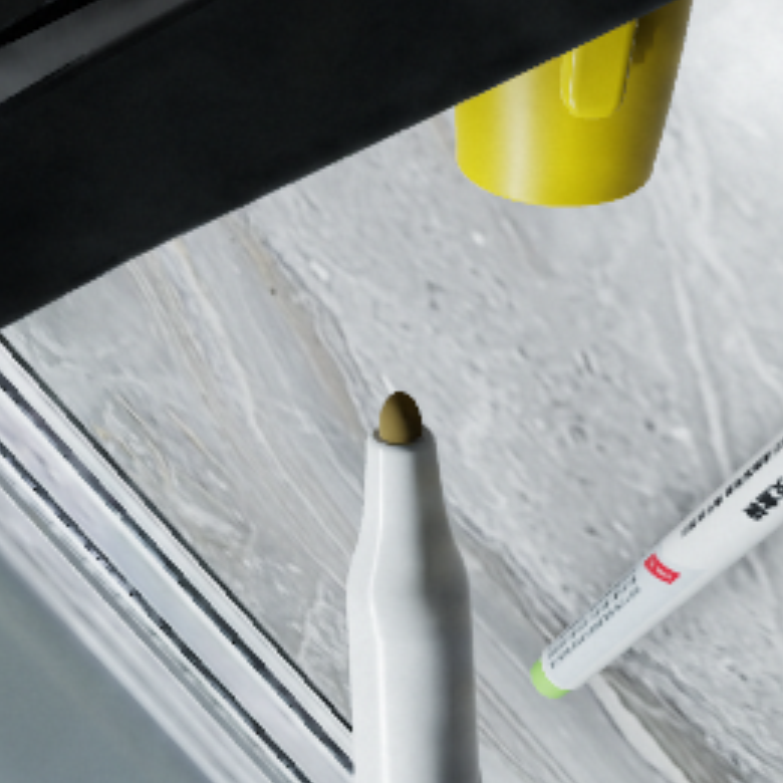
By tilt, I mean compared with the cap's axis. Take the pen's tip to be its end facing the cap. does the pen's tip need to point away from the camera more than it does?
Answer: no

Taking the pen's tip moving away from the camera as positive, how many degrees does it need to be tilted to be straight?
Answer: -13°

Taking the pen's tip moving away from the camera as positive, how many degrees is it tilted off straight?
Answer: 13°

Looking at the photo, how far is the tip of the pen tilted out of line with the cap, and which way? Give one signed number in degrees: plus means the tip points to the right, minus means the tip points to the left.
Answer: -5°

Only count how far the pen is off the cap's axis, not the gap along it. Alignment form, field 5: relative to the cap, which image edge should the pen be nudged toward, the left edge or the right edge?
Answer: Right edge

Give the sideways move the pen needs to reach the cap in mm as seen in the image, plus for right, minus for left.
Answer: +8 mm

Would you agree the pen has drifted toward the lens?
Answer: Yes

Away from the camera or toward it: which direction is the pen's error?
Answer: Toward the camera.

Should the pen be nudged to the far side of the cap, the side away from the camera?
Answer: Yes
